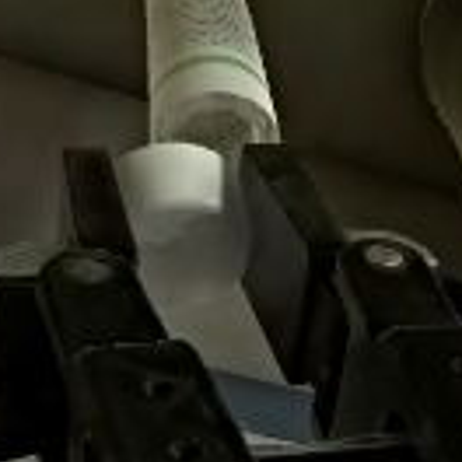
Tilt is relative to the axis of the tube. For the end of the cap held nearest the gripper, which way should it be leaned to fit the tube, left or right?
left
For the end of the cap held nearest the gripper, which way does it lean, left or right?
right
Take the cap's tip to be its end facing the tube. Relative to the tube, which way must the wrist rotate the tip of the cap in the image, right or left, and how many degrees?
Right, 4.5 degrees
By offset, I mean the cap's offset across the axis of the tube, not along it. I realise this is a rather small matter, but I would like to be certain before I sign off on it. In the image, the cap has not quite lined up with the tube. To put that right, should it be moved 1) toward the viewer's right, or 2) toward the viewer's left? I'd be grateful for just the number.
1
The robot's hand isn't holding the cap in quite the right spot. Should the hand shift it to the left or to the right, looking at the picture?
It should shift it to the right.
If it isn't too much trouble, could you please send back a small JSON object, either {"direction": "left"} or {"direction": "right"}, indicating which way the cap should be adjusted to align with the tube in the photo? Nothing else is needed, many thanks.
{"direction": "right"}
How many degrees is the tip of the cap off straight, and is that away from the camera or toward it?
9.6°, toward the camera
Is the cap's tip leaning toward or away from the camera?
It's leaning toward the camera.
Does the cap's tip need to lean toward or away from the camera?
It needs to lean away from the camera.
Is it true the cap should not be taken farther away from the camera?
No
